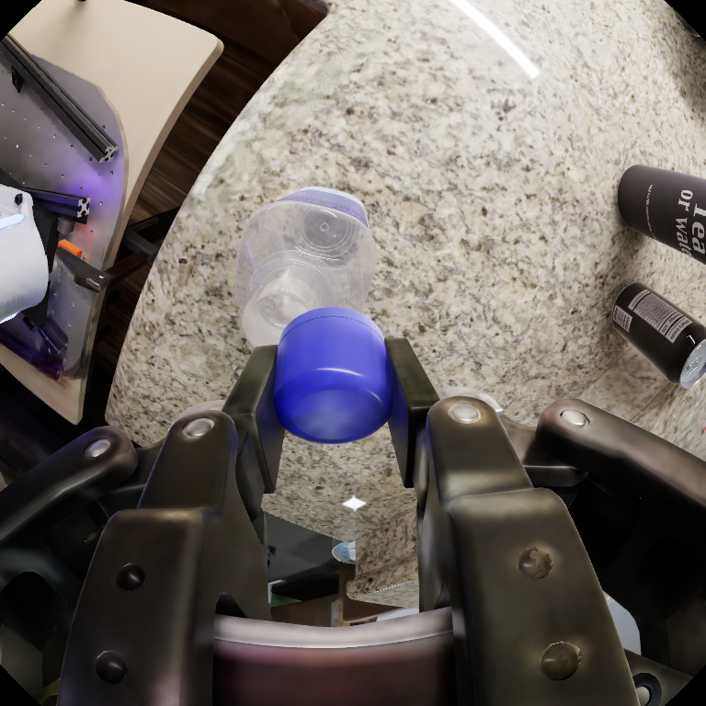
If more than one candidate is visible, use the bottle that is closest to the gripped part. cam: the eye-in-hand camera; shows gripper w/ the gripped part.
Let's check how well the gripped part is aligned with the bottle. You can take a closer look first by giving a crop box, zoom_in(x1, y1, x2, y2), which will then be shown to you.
zoom_in(170, 240, 470, 540)
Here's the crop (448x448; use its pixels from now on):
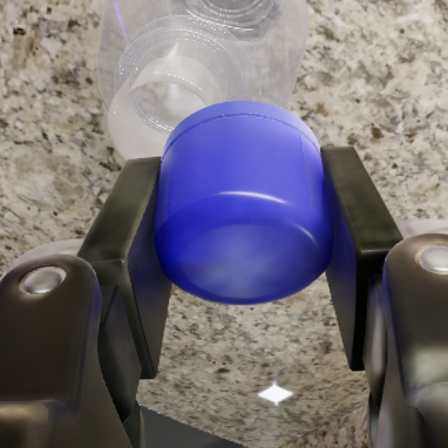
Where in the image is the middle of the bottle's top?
[163, 129]
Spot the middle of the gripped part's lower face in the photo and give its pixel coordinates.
[241, 165]
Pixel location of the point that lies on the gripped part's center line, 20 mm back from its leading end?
[243, 248]
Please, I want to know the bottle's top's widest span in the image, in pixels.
118 px
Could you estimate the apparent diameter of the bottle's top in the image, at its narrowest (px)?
102 px
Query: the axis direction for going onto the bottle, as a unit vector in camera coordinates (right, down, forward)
[0.00, -0.54, 0.84]
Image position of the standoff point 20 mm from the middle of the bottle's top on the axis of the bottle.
[142, 182]
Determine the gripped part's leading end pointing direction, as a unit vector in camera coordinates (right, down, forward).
[-0.06, -0.68, 0.73]
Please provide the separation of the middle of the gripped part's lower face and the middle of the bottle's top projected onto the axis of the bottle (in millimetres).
10.5 mm
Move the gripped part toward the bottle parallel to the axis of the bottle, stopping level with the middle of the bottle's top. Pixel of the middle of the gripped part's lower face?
[244, 138]
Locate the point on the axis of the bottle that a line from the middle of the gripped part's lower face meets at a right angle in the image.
[153, 154]
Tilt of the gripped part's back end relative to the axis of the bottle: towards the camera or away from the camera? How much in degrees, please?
Away, 8.7°
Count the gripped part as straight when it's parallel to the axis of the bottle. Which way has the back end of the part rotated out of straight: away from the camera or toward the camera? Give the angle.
Away from the camera, 8.7°
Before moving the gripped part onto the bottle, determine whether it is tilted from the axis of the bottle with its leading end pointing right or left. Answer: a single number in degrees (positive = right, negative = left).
-6.6
